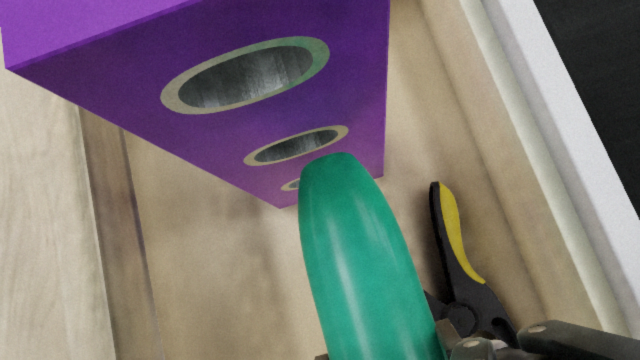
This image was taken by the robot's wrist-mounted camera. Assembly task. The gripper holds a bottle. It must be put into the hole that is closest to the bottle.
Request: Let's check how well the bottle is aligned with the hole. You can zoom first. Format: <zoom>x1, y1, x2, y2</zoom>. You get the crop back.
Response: <zoom>150, 20, 490, 360</zoom>
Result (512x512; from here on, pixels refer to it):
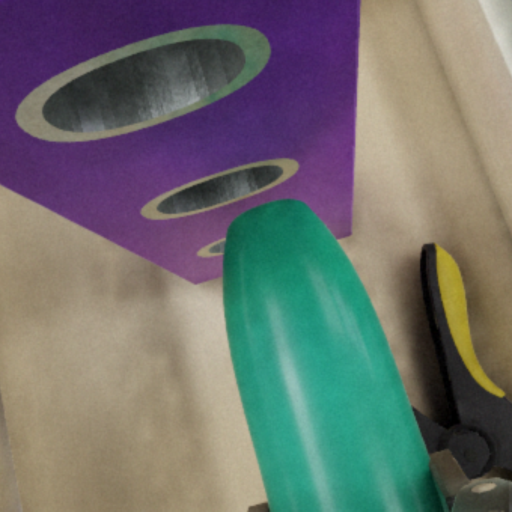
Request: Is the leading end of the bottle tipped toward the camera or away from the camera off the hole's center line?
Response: Away
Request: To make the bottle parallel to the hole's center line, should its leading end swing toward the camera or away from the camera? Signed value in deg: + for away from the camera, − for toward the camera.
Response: -11
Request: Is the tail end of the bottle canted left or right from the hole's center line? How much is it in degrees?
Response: Left, 1°
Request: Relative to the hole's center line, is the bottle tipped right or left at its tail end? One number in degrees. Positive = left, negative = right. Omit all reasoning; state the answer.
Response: 1
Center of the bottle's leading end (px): (264, 210)
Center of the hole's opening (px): (220, 190)
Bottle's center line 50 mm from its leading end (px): (308, 354)
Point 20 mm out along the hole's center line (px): (236, 247)
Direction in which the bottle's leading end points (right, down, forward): [-0.25, -0.87, 0.42]
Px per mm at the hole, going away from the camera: 1.0
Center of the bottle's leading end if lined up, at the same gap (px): (228, 219)
